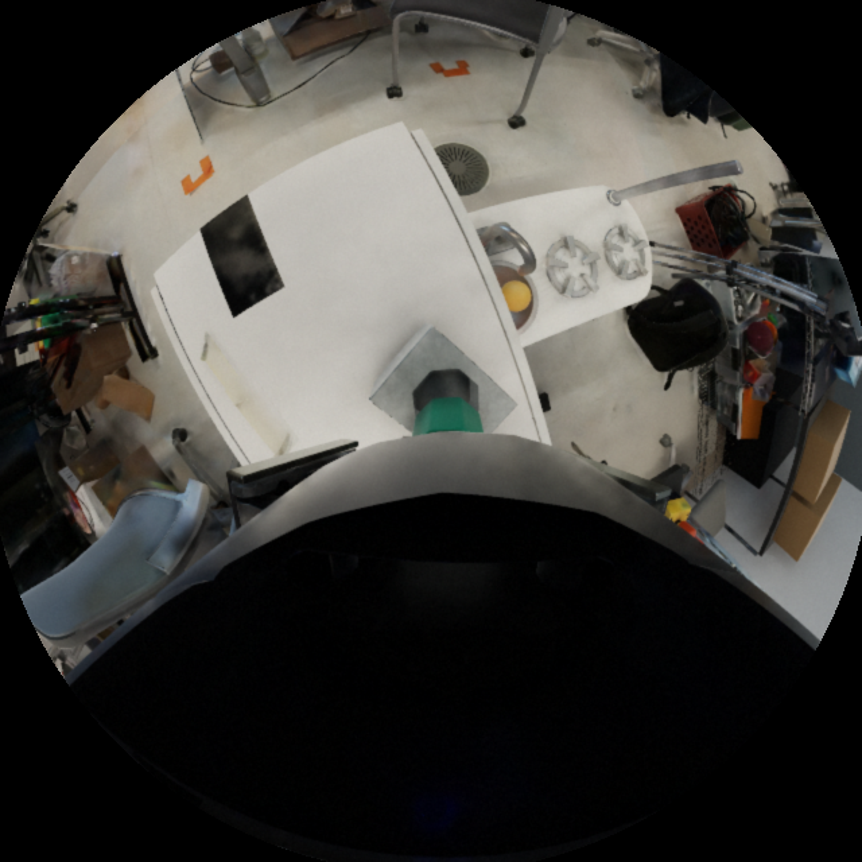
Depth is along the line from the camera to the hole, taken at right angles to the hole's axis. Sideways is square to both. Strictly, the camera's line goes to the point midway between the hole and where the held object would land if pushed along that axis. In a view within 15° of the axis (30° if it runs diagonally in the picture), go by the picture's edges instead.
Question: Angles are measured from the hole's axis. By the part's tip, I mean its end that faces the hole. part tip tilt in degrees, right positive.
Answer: 10
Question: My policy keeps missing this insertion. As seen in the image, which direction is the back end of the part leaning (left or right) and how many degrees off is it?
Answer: Left, 10 degrees
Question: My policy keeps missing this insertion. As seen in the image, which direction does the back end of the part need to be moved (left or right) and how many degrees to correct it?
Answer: Right, 10 degrees
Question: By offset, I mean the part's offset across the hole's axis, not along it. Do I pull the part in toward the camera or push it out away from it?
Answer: Pull it in toward the camera, 12.6 mm.
